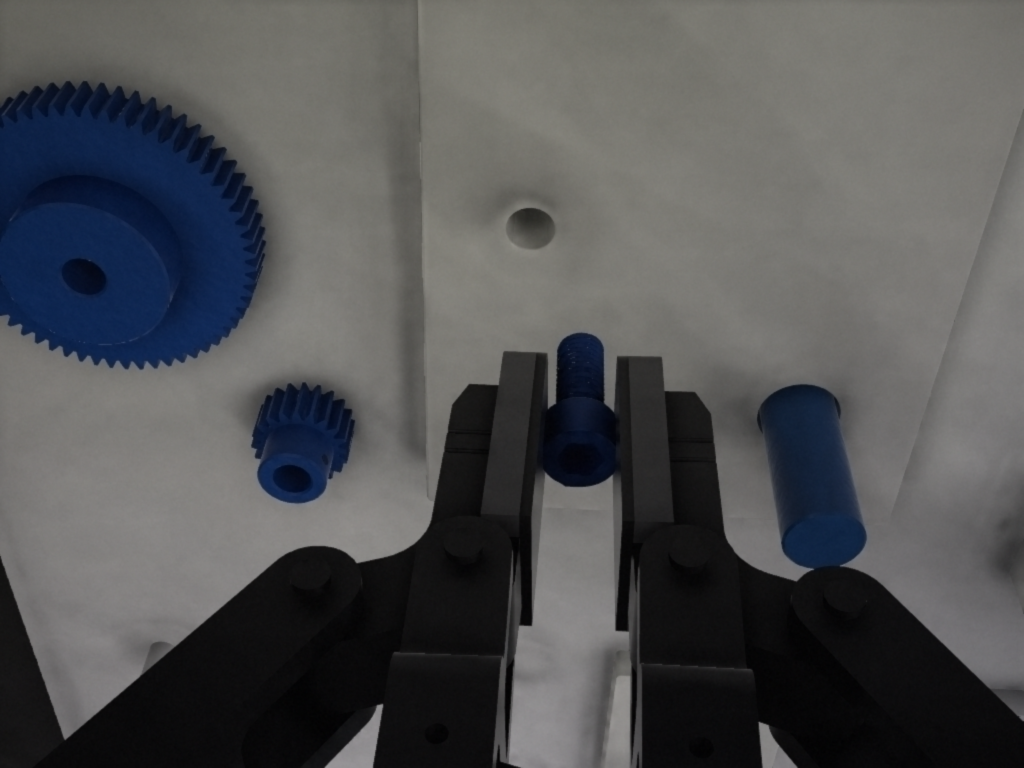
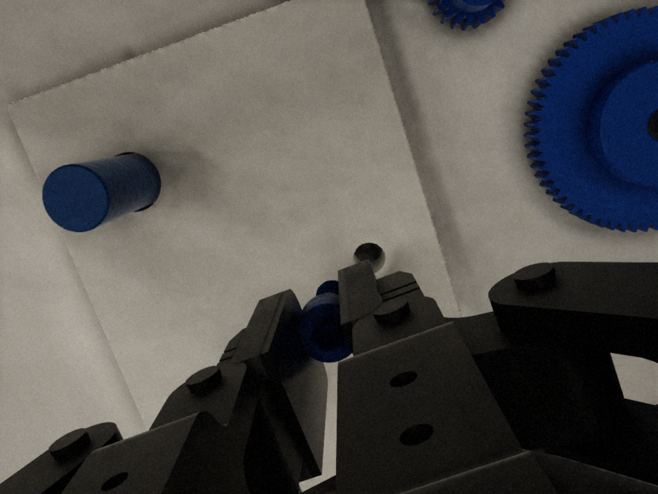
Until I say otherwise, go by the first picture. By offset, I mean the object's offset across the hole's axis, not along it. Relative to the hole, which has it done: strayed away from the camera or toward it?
away

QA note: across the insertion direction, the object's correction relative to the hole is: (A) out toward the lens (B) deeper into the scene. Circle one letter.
A

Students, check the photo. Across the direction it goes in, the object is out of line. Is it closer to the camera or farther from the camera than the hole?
Farther

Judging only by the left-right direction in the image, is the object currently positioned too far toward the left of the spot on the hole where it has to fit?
No

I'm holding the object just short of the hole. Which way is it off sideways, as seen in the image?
Right.

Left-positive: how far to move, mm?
9.6 mm
